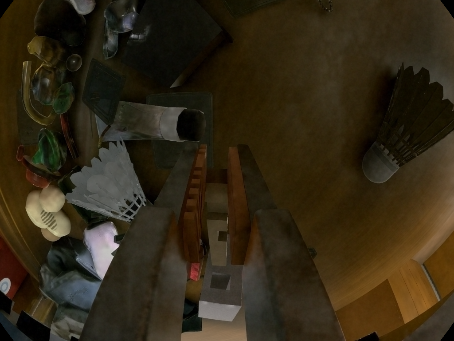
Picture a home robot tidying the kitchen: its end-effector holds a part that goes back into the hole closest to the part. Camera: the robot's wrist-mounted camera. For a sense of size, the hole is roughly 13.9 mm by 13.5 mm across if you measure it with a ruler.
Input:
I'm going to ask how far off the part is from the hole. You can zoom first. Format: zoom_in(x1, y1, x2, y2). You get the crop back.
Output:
zoom_in(170, 210, 270, 310)
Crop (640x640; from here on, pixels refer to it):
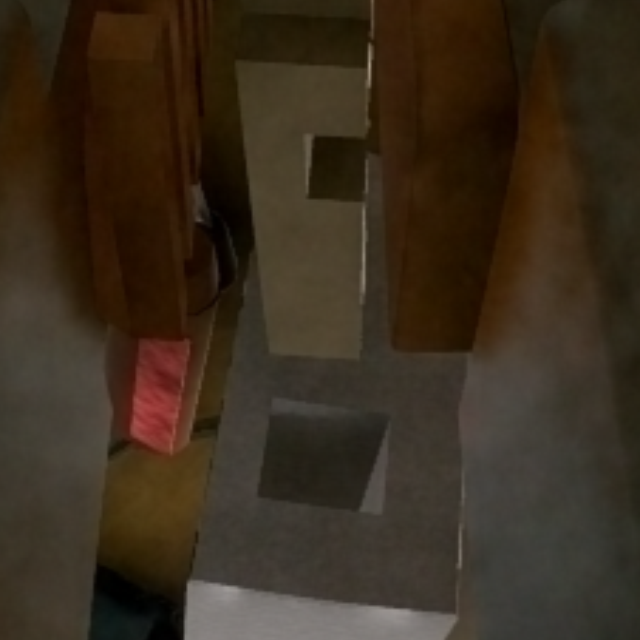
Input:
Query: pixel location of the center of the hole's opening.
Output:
(326, 455)
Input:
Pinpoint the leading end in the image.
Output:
(317, 319)
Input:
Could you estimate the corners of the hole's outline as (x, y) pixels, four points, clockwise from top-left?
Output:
(272, 397), (391, 414), (382, 514), (256, 496)
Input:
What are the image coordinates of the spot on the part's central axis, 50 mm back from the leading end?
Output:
(307, 21)
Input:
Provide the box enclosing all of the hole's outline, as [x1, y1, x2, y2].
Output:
[256, 397, 391, 514]
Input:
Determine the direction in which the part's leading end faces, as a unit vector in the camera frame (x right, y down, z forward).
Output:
[-0.02, 0.79, 0.61]
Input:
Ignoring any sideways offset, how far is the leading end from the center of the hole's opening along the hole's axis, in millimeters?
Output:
20.1 mm
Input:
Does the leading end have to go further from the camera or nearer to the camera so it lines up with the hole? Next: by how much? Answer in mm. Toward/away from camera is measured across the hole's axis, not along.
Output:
Nearer, 5.4 mm
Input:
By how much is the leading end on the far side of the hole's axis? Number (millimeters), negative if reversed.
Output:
5.4
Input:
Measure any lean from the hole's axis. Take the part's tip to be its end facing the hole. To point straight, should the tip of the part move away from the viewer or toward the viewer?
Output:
toward
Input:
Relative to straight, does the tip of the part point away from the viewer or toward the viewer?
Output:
away
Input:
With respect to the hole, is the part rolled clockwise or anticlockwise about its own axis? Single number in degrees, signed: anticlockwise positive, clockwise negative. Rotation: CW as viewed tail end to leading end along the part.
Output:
2.4
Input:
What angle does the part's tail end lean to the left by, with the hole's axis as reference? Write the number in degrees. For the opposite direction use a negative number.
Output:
5.2
